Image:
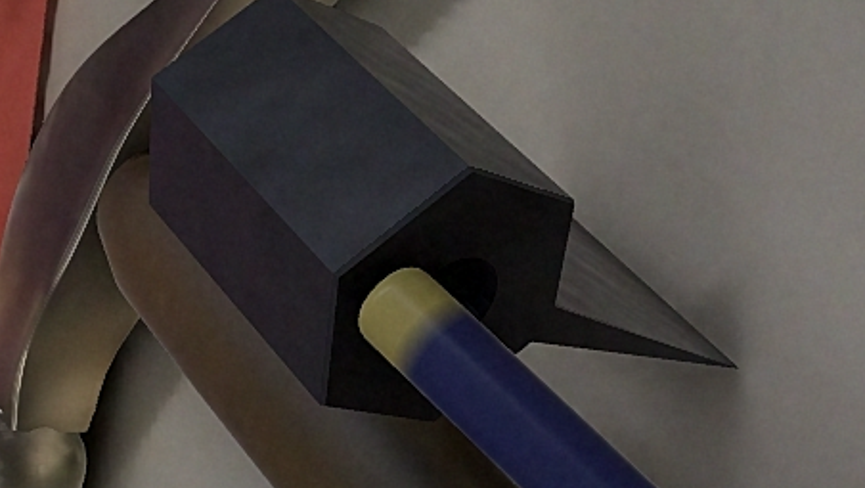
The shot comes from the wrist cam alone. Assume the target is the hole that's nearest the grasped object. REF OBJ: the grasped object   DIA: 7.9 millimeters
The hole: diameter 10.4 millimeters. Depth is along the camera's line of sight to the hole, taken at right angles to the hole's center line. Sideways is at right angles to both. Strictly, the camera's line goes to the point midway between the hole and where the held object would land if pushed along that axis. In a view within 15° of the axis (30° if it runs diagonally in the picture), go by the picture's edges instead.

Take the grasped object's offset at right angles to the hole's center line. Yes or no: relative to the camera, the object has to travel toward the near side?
No

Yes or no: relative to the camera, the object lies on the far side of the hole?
No

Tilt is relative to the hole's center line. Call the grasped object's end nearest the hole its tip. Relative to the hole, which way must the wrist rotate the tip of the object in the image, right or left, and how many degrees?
Right, 2.7 degrees

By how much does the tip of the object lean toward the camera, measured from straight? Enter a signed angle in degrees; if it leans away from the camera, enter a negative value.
14.2°

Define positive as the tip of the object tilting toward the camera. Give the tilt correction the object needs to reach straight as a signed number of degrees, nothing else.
-14.2

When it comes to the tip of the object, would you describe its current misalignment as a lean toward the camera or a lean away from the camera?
Toward

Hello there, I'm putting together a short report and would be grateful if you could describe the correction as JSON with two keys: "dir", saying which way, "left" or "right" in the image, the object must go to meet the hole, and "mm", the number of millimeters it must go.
{"dir": "right", "mm": 3.9}

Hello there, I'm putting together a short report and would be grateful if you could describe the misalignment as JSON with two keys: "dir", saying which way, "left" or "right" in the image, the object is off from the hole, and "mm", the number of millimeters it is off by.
{"dir": "left", "mm": 3.9}

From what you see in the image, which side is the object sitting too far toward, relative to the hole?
The left
